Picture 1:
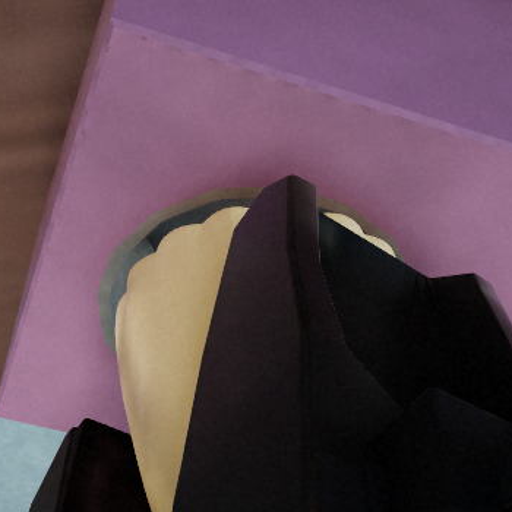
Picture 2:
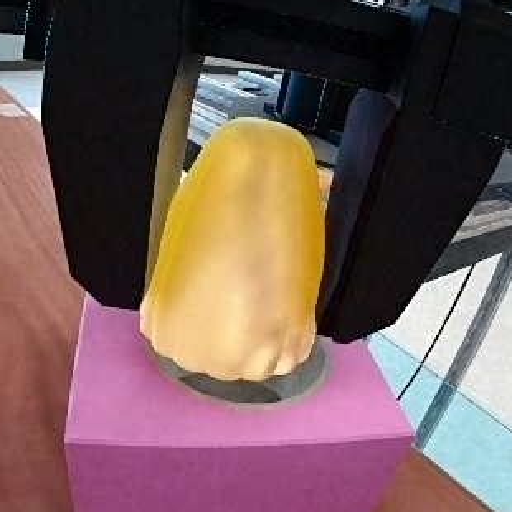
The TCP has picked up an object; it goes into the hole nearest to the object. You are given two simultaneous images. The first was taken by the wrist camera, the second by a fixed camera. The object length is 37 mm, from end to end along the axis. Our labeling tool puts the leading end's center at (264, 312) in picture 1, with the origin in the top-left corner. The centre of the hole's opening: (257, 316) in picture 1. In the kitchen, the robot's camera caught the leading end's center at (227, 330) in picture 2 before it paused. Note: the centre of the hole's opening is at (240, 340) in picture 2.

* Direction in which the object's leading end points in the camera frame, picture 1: [-0.08, -0.65, 0.75]
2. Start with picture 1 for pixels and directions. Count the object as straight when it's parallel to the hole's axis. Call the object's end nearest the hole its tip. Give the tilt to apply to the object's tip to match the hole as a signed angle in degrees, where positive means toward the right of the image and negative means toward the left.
+4°
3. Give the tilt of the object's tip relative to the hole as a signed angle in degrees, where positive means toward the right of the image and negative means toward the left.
-4°
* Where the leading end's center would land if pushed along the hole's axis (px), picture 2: (225, 341)
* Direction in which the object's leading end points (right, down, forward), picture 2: [-0.20, 0.90, 0.39]
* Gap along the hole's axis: 2 mm
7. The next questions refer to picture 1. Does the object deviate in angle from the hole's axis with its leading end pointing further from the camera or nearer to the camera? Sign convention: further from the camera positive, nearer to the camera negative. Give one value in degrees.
-3
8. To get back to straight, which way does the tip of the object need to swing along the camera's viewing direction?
Away from the camera
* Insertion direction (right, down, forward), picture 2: [-0.19, 0.86, 0.47]
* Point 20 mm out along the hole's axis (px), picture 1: (259, 460)
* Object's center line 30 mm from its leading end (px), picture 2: (260, 165)
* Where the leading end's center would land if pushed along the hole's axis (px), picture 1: (264, 297)
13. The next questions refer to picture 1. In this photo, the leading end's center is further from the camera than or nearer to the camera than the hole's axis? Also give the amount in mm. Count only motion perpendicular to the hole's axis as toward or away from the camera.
Nearer, 3 mm
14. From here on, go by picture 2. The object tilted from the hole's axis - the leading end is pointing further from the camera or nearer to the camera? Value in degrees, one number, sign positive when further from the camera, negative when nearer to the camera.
-5
